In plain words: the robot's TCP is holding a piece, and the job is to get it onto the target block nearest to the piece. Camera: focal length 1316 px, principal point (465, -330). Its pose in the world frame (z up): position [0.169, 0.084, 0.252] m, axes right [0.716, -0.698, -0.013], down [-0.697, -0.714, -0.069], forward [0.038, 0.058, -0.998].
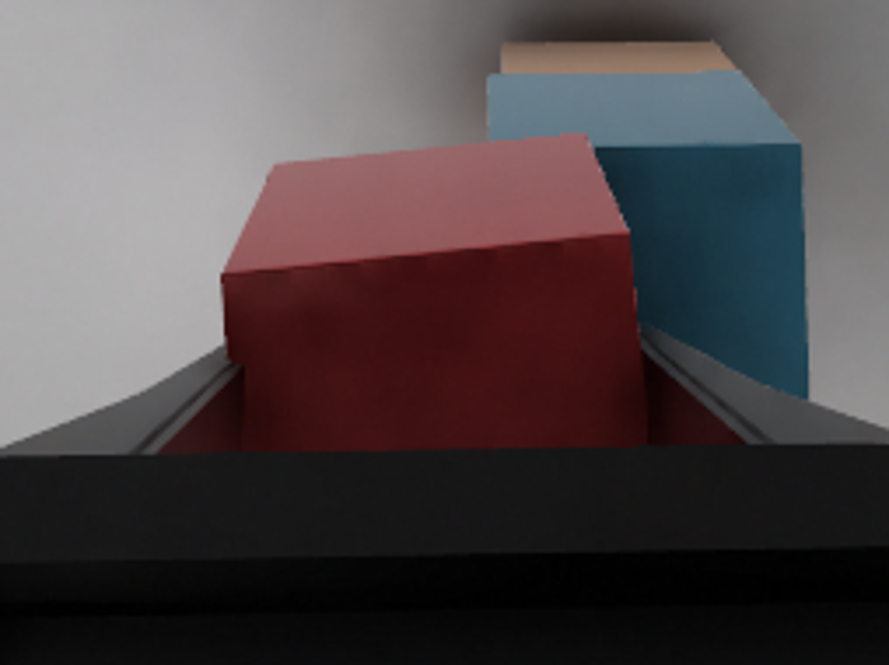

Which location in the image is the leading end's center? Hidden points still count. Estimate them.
(444, 310)
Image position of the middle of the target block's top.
(649, 307)
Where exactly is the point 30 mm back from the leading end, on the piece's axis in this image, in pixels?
(444, 422)
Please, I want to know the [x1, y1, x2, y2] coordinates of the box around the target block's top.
[487, 142, 814, 473]
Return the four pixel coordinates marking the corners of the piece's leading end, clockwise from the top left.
(272, 162), (585, 131), (618, 461), (298, 495)
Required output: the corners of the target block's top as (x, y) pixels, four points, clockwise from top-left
(487, 146), (804, 142), (814, 471), (492, 473)
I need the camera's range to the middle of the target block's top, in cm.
18.6 cm
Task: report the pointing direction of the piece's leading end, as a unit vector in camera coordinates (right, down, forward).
[-0.02, 0.10, 0.99]
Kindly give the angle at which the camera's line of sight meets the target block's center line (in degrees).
23°
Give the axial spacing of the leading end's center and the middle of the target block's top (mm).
2 mm
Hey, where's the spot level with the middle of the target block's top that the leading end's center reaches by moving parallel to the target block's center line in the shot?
(444, 304)
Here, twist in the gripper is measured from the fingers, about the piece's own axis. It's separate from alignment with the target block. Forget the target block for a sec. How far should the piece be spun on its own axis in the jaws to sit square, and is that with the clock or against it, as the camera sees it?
5 degrees with the clock
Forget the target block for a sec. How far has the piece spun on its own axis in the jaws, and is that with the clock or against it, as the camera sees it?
5 degrees against the clock
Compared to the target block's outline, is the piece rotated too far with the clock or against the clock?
against
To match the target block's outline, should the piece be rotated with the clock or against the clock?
with
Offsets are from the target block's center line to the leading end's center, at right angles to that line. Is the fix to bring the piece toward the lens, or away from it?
Away from the lens, 3 mm.
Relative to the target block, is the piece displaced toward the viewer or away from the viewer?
Toward the viewer
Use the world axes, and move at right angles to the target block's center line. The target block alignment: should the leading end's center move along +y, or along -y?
-y
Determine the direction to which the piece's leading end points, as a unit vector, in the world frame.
[-0.05, 0.00, -1.00]
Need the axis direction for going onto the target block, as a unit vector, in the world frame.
[0.00, 0.00, -1.00]
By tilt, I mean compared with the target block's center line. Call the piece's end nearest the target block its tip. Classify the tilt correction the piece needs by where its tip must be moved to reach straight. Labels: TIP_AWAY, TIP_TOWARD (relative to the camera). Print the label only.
TIP_TOWARD
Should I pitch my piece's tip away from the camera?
No.
